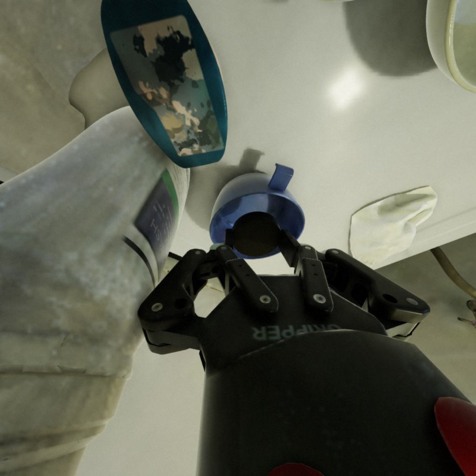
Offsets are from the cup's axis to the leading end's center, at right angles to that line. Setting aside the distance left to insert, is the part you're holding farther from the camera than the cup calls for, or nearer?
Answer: Nearer
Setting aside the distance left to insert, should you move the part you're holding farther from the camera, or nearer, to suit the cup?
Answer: Farther
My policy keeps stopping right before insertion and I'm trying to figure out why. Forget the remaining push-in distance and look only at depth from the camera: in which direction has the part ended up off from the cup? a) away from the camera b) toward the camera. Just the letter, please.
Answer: b
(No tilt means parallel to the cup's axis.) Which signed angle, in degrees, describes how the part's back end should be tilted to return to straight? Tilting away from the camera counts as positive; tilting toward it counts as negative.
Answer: +6°
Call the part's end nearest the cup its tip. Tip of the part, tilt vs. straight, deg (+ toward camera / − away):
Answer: -6°
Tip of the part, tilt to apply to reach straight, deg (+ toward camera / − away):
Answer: 6°
